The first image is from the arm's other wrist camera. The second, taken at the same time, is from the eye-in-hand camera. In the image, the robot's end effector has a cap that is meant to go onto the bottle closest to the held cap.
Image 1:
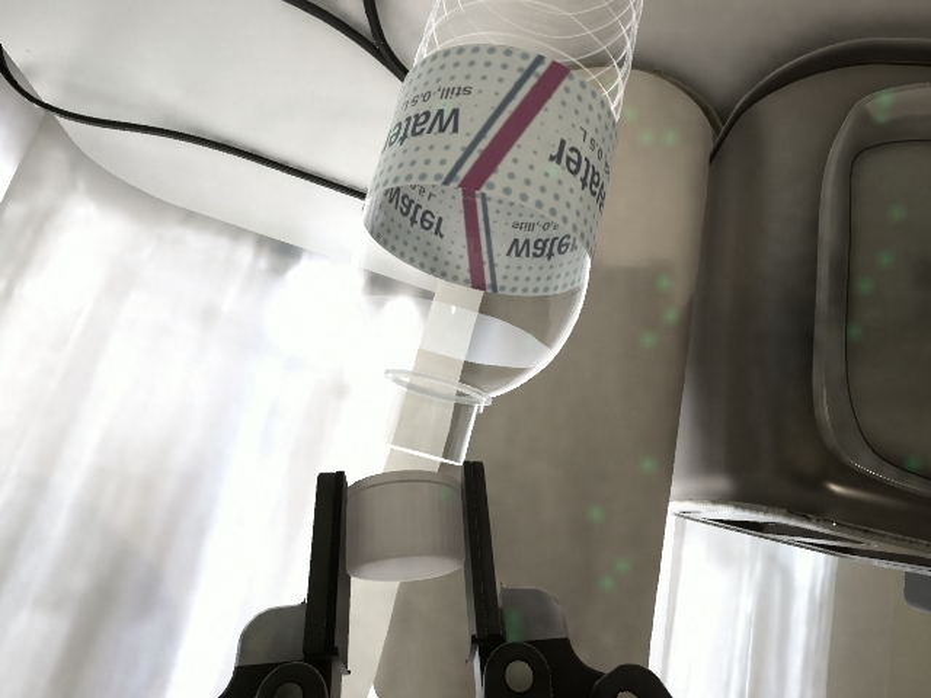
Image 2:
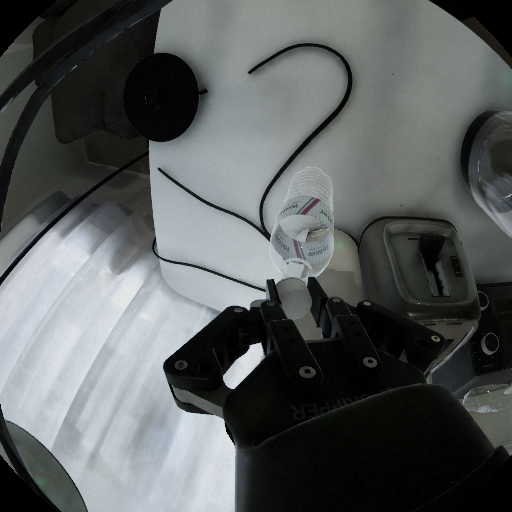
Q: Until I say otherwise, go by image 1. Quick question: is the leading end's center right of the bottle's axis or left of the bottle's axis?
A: left
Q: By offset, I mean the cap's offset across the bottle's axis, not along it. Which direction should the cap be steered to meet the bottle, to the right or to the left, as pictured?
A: It should be steered to the right.
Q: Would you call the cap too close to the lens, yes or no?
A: Yes
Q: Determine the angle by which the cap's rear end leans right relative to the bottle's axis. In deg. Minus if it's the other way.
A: 17
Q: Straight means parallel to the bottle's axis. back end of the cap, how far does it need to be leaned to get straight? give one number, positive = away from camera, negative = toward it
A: +22°
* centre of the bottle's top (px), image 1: (419, 454)
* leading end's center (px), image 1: (403, 491)
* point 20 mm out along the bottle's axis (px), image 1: (397, 535)
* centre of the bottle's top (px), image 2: (292, 285)
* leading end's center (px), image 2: (289, 292)
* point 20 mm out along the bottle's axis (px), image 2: (288, 305)
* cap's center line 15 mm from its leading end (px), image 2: (293, 303)
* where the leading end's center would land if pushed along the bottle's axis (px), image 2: (291, 283)
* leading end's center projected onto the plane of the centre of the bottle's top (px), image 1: (414, 452)
